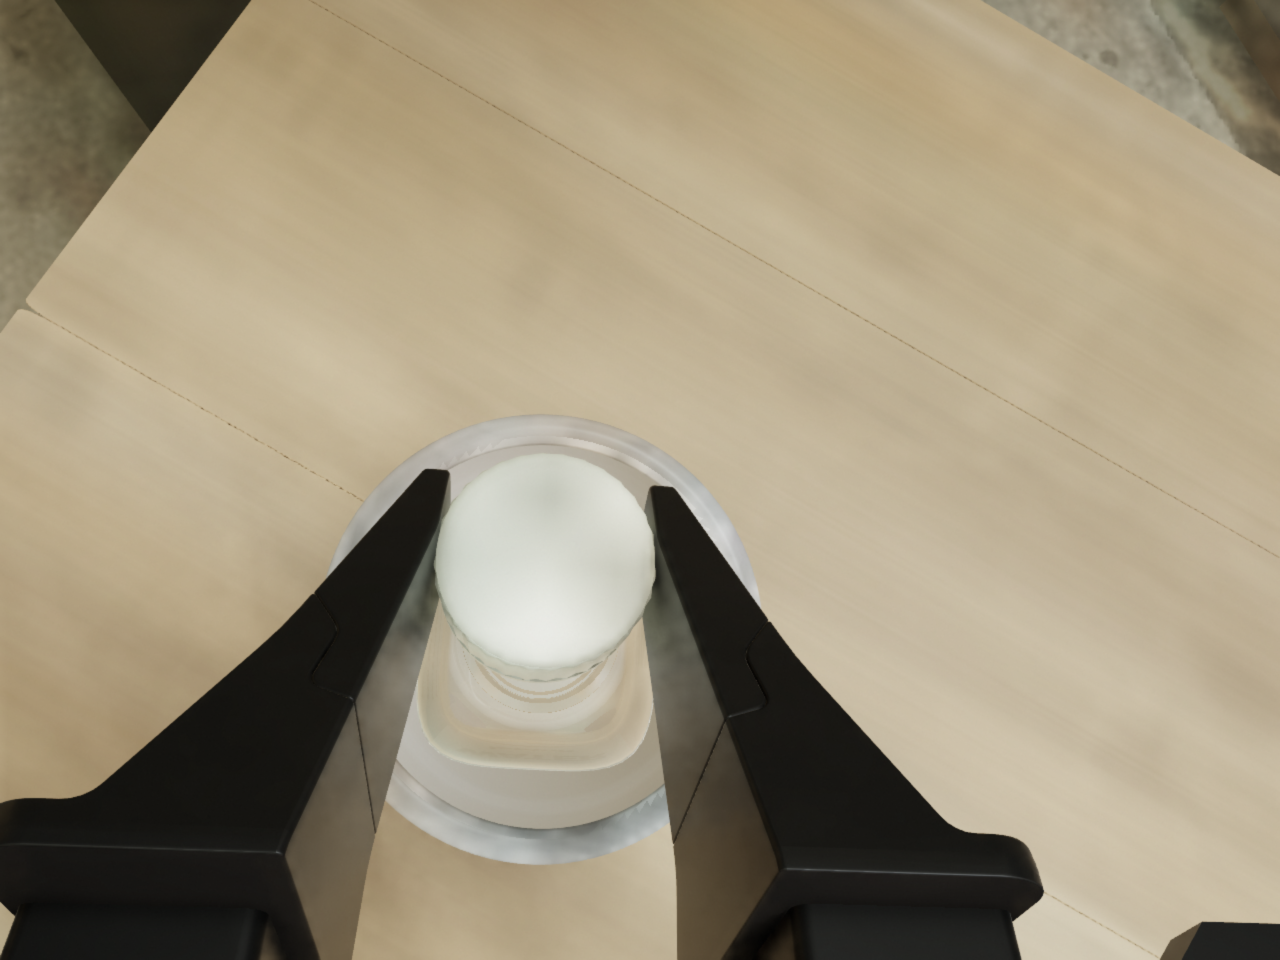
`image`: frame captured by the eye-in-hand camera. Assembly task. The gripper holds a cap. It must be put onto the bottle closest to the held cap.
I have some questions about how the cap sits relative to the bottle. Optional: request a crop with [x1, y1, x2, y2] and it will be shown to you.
[390, 390, 740, 740]
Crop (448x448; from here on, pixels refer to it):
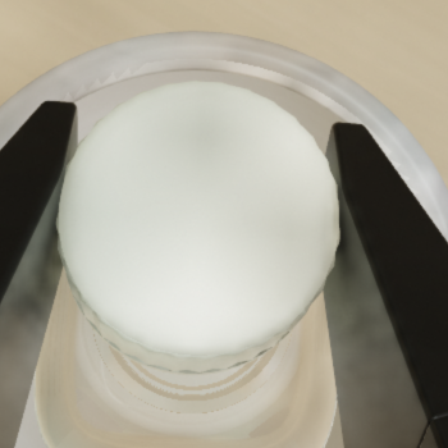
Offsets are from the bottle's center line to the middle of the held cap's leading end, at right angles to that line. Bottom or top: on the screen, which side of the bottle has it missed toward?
top
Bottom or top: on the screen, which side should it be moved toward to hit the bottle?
bottom
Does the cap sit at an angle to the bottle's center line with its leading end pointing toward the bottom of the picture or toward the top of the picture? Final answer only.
down
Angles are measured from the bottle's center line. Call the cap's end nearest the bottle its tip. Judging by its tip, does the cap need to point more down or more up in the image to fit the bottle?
up
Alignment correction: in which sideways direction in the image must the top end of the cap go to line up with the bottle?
Left
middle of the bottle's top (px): [194, 306]
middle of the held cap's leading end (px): [194, 245]
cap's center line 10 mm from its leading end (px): [197, 229]
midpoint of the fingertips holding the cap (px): [218, 129]
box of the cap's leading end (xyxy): [64, 122, 321, 375]
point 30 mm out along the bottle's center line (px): [197, 300]
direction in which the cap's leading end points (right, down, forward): [-0.13, 0.28, 0.95]
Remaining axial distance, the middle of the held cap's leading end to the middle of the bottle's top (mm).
Hard to tell from nearly end-on: roughly 0 to 17 mm. A look from the side would settle it.
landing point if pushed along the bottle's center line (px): [193, 251]
